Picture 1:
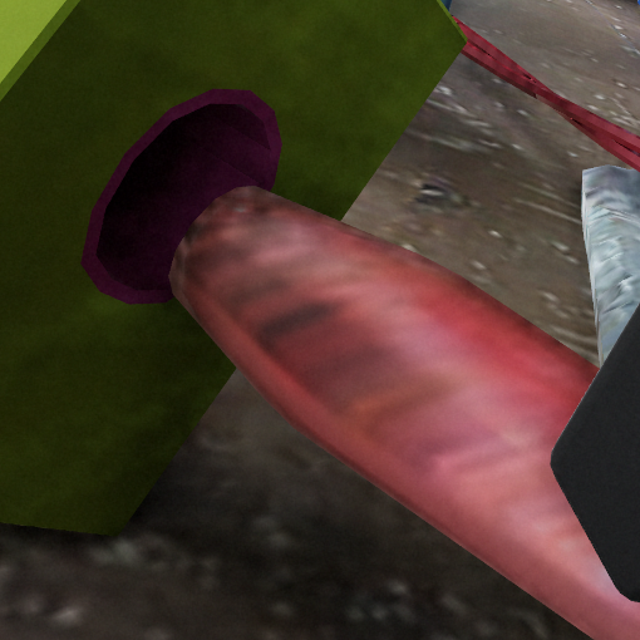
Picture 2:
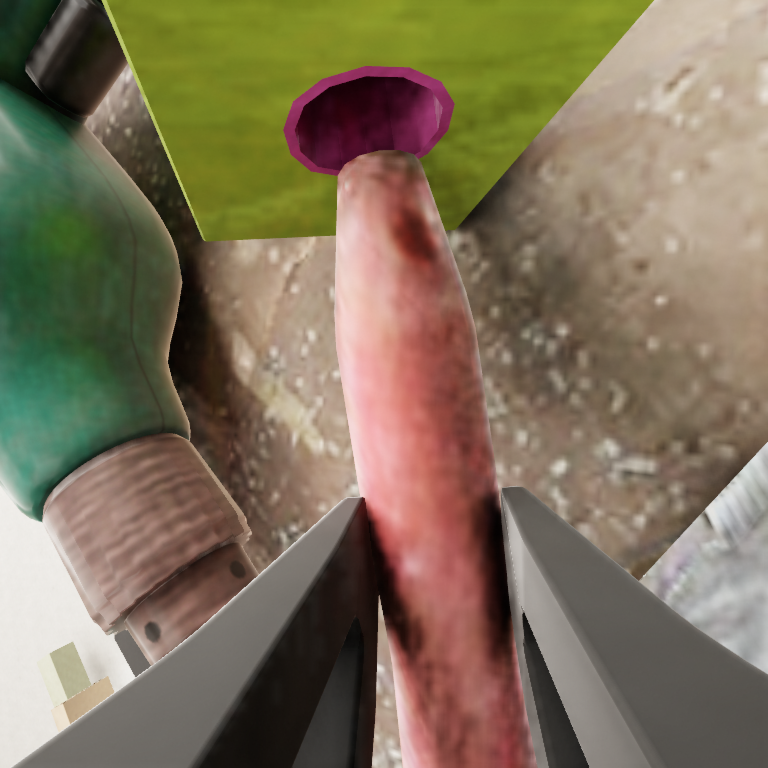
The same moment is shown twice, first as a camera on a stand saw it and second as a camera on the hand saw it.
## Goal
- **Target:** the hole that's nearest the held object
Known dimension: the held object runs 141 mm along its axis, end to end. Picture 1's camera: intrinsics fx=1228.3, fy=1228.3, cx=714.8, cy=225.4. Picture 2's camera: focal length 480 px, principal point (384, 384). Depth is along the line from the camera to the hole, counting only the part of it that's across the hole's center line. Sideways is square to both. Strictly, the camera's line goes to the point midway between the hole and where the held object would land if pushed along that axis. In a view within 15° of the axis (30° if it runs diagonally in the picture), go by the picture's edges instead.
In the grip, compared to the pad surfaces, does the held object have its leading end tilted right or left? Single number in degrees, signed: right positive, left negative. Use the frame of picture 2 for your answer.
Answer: -3
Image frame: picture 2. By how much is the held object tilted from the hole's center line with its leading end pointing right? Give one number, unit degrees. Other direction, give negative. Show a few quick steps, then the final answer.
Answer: Leading end at (378, 175)
50 mm back along its center line: (427, 516)
If it were straight, that would be at (424, 519)
The difference has a component of 3.4 px right
At about 7.1 px/mm, that's 3.4 / 7.1 = 0.5 mm
Its tail end leans asin(0.5 / 50) = 1° that way, so its leading end points left
Final answer: -1
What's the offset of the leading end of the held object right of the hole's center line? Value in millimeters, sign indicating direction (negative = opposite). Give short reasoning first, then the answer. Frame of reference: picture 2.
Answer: Leading end at (378, 175), hole at (368, 131)
Gap along the axis ≈ 5.3 mm
Pushed straight in, it lands at (374, 140)
Its miss has a component of 4.8 px right
Scale that way ≈ 6.92 px/mm
Offset = 4.8 / 6.92 = 0.7 mm
Final answer: +0.7
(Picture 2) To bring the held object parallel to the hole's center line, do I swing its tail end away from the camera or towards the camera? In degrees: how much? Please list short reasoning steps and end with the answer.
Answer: Leading end at (378, 175)
50 mm back along its center line: (427, 516)
If it were straight, that would be at (424, 519)
The difference has a component of 2.1 px away from the camera
At about 1.58 px/mm, that's 2.1 / 1.58 = 1.3 mm
Its tail end leans asin(1.3 / 50) = 1° that way, so its leading end points towards the camera
Final answer: 1° towards
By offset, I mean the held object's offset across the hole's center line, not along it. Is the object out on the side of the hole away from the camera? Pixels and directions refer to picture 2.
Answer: Yes
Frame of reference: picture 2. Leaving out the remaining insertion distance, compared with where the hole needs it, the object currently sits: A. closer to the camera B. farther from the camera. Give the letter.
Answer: B
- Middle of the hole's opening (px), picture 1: (189, 198)
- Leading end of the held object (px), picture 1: (221, 243)
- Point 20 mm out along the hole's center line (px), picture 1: (335, 292)
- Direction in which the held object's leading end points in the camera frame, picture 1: [-0.83, -0.49, 0.26]
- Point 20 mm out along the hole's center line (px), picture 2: (386, 268)
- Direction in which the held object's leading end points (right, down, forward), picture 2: [-0.14, -0.99, 0.04]
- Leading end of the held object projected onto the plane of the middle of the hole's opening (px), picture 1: (183, 219)
